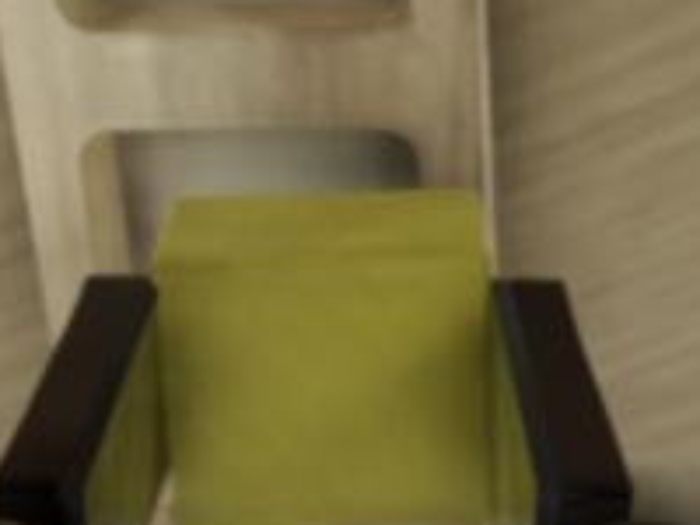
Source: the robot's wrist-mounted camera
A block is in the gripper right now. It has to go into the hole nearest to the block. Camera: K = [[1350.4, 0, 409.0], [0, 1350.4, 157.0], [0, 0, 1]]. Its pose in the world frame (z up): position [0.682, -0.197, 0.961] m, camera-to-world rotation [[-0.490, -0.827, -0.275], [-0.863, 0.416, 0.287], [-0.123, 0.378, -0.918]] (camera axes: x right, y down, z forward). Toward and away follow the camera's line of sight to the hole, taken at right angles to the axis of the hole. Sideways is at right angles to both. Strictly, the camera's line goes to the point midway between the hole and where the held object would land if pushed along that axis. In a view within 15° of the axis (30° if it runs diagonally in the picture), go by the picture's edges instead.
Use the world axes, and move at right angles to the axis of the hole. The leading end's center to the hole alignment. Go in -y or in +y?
+y
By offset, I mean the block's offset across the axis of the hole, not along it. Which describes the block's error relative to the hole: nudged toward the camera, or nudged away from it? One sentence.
It's nudged toward the camera.
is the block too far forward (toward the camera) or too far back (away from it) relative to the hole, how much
too far forward, 6.4 mm
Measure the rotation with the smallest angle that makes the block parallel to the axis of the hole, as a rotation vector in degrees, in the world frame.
[-7, 3, 0]
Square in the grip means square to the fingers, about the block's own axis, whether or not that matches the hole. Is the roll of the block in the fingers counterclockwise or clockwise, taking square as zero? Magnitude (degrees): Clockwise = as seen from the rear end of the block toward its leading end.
3° counterclockwise
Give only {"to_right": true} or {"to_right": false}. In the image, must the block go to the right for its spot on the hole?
{"to_right": false}
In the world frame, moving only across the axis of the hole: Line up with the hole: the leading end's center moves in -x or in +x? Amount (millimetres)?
3.1 mm +x
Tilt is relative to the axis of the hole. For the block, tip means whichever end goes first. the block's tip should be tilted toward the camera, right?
yes
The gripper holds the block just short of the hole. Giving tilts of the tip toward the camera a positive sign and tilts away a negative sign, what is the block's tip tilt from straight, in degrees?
-4°
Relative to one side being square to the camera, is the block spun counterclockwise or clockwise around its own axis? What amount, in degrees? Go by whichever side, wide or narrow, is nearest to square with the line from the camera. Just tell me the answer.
7° counterclockwise
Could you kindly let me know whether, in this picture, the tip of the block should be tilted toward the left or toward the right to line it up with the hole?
The tip should be tilted toward the right.
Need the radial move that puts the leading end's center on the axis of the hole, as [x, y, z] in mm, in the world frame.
[3.1, 10.7, 0.0]
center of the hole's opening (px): [259, 286]
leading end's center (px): [333, 322]
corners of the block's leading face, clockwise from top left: [172, 194], [479, 184], [481, 440], [197, 449]
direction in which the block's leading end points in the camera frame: [-0.02, -0.36, 0.93]
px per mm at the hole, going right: 8.5
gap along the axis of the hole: 11.7 mm
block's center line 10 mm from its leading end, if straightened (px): [315, 370]
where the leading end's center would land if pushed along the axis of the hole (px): [350, 272]
